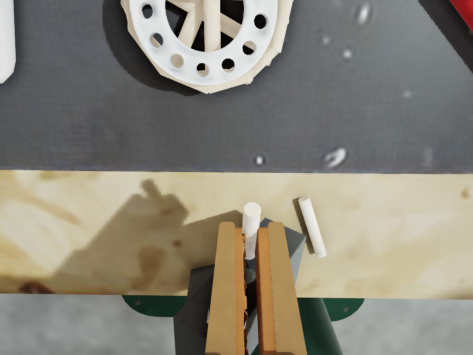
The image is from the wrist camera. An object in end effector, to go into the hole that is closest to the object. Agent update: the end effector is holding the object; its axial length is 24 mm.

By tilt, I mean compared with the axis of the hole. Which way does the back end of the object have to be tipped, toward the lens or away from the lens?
Away from the lens
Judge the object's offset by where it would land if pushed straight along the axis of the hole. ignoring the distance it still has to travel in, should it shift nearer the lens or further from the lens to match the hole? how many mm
nearer the lens, 2.8 mm
